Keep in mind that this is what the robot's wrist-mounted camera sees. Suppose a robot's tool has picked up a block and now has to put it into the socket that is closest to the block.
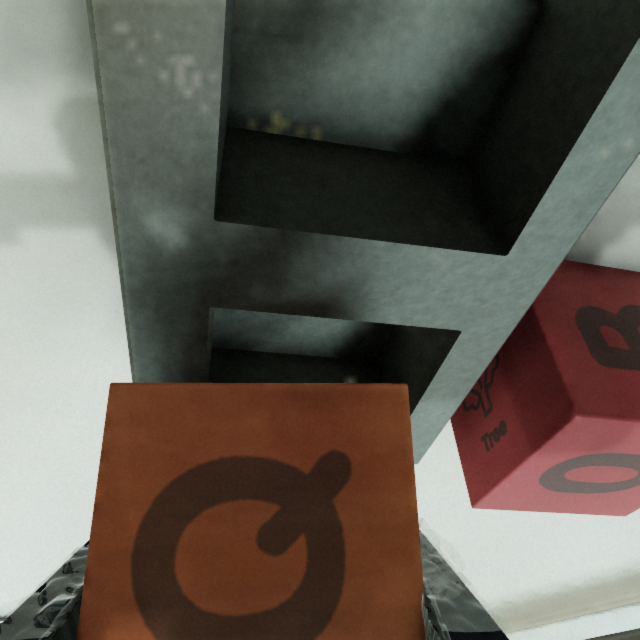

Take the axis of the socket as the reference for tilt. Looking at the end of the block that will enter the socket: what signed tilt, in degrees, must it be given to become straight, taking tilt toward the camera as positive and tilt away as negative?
-19°
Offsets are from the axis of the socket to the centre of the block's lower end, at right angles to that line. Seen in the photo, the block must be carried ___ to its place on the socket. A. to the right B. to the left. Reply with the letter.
A
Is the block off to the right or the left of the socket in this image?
The left
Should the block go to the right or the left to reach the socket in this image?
The right
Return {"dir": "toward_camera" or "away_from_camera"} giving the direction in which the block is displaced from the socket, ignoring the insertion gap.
{"dir": "toward_camera"}
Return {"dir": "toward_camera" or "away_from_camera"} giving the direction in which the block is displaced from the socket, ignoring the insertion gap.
{"dir": "toward_camera"}
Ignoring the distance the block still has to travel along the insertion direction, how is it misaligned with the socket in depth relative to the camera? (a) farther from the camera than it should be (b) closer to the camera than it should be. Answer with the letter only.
b
